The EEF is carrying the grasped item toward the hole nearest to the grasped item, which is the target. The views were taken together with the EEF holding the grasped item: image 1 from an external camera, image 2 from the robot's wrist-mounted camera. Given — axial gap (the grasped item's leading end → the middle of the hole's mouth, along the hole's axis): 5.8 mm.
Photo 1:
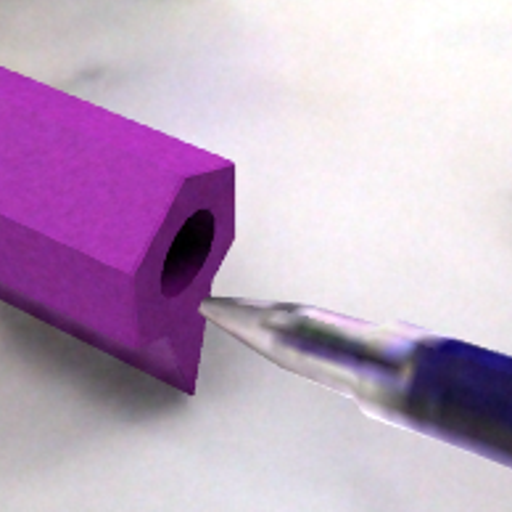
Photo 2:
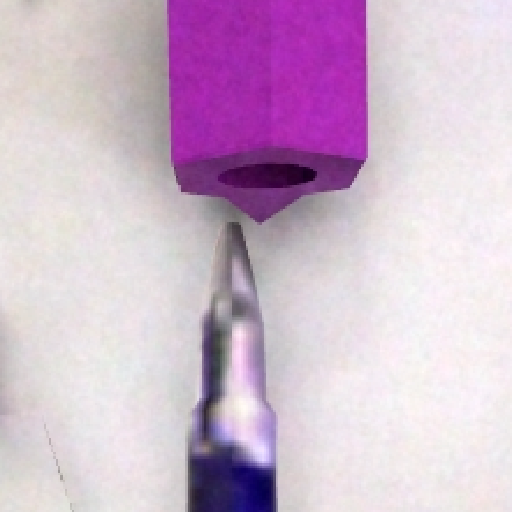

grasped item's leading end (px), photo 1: (205, 305)
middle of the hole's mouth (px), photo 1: (188, 254)
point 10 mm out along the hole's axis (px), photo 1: (252, 283)
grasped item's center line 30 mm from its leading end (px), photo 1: (413, 377)
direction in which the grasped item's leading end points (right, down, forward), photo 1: [-0.84, -0.21, 0.50]
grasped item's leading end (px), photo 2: (230, 225)
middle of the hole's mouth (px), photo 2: (267, 177)
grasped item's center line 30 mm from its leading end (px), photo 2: (233, 444)
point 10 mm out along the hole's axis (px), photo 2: (268, 253)
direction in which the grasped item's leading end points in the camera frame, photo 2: [-0.01, -1.00, 0.08]
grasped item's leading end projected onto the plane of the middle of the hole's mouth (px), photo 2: (229, 182)
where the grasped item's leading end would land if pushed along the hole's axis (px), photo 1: (167, 288)
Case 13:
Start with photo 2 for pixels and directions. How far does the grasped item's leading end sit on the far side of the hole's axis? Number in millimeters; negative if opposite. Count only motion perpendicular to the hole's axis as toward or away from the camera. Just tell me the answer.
2
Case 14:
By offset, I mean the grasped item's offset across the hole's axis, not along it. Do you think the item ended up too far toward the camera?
No
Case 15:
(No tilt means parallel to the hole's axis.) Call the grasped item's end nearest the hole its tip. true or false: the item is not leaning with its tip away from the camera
false
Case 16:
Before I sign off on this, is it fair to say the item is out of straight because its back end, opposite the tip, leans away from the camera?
No
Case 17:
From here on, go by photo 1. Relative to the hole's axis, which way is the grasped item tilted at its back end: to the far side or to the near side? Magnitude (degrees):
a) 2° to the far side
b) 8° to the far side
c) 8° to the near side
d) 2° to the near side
c
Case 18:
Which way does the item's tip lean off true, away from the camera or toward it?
Away
